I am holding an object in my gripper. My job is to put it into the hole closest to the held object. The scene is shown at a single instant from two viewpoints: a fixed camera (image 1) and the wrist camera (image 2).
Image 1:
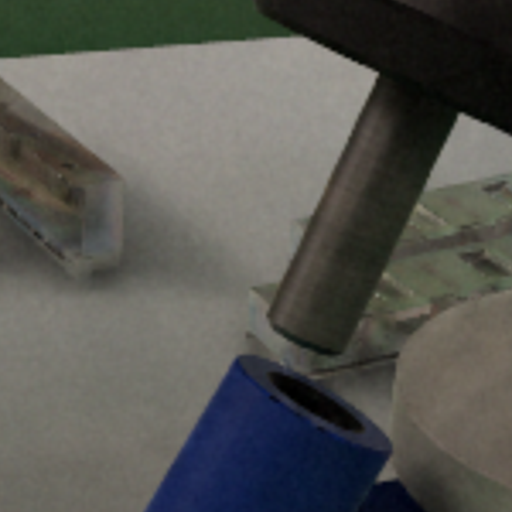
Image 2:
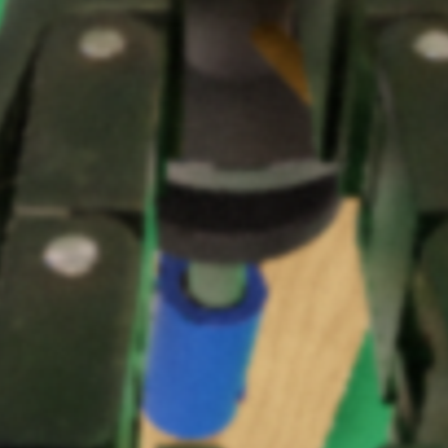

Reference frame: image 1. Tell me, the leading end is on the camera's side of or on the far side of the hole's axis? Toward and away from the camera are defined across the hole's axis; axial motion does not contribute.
Camera's side

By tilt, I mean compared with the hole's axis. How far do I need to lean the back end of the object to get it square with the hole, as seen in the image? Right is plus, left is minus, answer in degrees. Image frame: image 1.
5°

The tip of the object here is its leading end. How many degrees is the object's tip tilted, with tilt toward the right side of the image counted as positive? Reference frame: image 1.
5°

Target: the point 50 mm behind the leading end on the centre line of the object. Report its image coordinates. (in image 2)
(233, 35)

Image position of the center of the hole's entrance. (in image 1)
(315, 403)

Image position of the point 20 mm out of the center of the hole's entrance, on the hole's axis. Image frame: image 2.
(233, 197)

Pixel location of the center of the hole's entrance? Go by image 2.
(213, 285)

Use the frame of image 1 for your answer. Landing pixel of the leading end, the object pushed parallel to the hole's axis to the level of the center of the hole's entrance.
(274, 388)

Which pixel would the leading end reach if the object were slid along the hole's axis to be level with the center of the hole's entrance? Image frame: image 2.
(211, 310)

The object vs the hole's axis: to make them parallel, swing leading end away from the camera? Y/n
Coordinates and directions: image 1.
Yes

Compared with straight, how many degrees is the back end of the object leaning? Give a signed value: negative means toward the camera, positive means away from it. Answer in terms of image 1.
+3°

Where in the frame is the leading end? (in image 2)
(216, 289)

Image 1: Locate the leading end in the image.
(302, 341)

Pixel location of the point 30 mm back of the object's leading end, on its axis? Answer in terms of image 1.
(446, 36)

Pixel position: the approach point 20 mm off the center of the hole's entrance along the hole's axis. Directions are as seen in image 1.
(424, 216)
